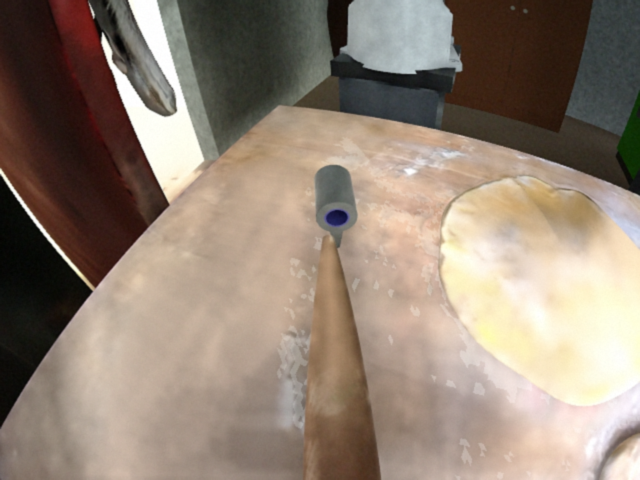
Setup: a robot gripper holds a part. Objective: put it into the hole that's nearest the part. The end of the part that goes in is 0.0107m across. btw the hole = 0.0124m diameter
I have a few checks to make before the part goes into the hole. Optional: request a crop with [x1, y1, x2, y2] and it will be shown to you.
[270, 150, 390, 270]
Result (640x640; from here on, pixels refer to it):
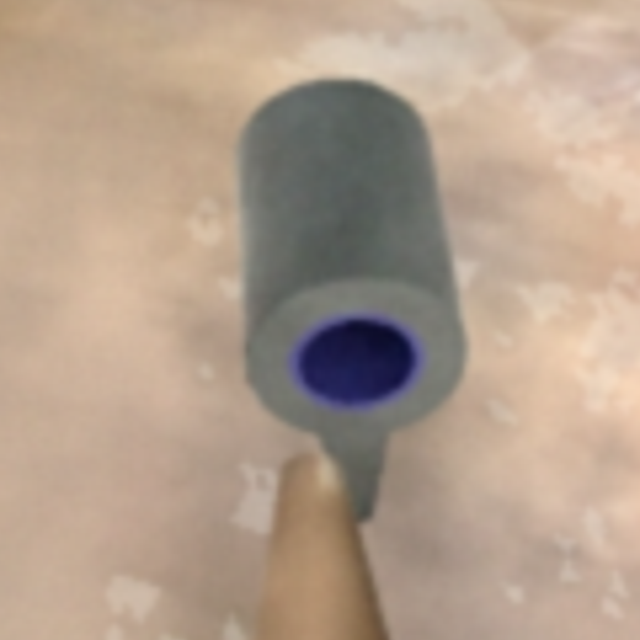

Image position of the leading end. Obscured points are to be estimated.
(310, 466)

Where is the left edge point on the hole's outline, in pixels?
(299, 368)

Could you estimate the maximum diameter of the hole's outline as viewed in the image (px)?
116

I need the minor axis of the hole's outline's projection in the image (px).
83

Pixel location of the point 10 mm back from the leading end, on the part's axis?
(315, 541)

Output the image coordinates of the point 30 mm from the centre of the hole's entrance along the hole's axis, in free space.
(381, 581)

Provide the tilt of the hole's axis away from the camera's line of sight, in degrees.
44

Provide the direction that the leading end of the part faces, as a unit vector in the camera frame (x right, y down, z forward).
[-0.03, -0.72, 0.69]

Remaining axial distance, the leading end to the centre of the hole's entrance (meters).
0.0172 m

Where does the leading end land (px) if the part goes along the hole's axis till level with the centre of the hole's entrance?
(301, 346)

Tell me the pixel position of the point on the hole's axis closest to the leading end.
(370, 482)

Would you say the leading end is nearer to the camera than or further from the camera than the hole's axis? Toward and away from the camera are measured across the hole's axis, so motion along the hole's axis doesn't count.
nearer

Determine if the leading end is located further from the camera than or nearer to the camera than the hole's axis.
nearer

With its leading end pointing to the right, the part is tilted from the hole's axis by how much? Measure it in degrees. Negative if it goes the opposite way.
1

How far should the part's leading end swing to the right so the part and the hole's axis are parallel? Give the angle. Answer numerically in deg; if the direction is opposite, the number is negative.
-1

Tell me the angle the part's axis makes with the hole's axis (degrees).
2
